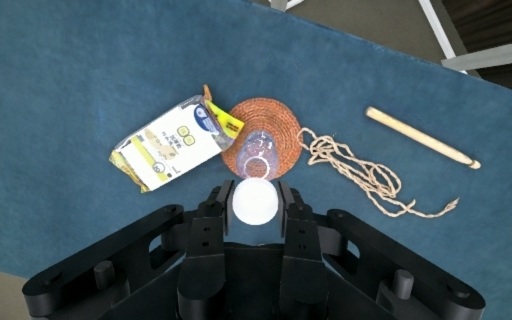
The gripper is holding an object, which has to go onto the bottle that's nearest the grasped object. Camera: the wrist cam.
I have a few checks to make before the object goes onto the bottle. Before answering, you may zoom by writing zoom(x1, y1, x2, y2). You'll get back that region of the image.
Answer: zoom(180, 130, 310, 260)
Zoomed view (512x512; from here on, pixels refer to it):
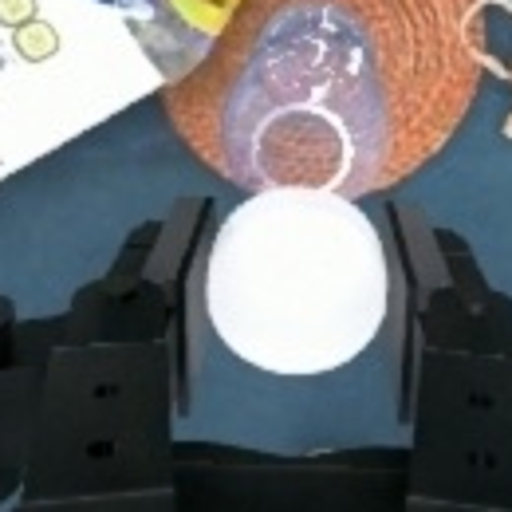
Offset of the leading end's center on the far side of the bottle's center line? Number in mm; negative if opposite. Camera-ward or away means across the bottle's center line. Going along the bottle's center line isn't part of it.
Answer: -10.1
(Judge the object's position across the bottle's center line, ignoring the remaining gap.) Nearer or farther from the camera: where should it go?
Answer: farther
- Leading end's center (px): [297, 268]
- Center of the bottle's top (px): [301, 152]
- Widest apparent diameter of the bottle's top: 104 px
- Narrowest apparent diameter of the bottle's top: 98 px
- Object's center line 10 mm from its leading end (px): [296, 293]
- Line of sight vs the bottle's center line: 17.6°
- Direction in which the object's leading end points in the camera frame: [0.01, -0.26, 0.97]
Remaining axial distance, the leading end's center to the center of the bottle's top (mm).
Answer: Can't tell exactly from this far: roughly 83 to 110 mm. A closer look would help.
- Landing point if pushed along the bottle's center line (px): [311, 120]
